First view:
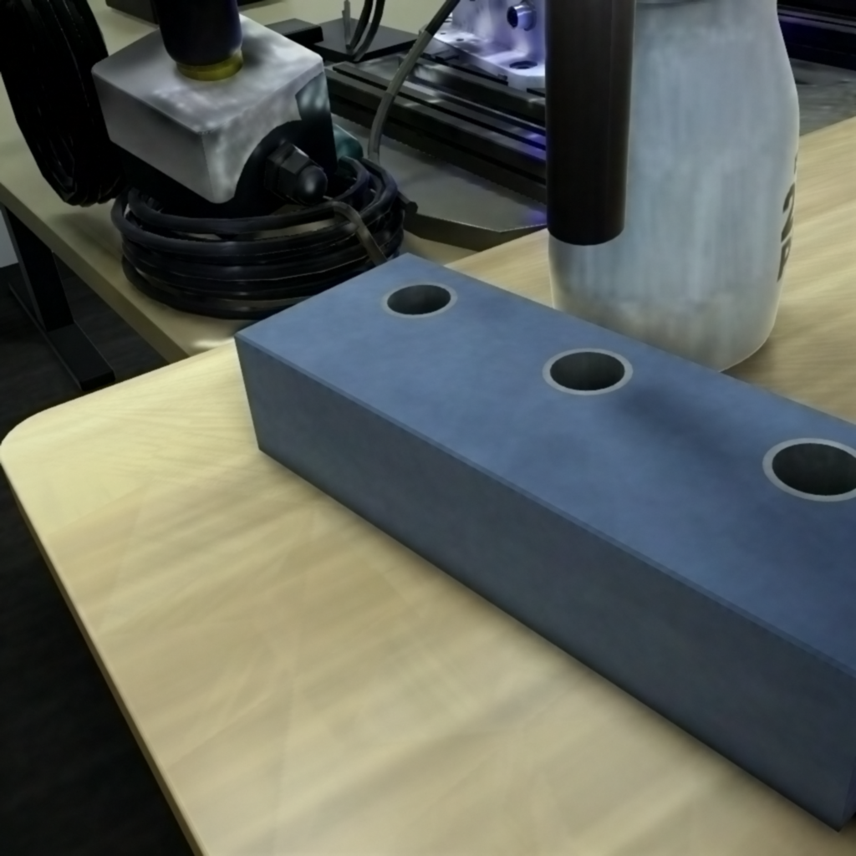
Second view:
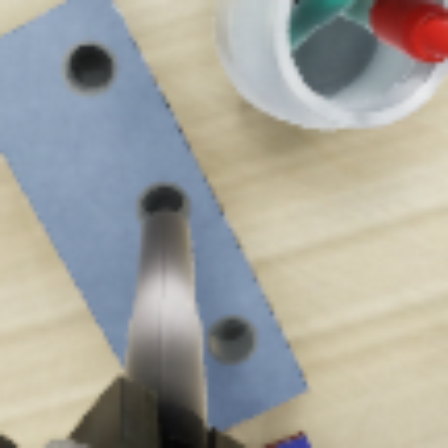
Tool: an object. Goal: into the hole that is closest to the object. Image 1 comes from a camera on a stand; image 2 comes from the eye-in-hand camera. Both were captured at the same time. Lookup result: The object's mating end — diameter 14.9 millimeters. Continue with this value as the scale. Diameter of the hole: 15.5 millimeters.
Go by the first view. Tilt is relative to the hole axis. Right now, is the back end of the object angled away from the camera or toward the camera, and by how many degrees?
Toward the camera, 6.7 degrees
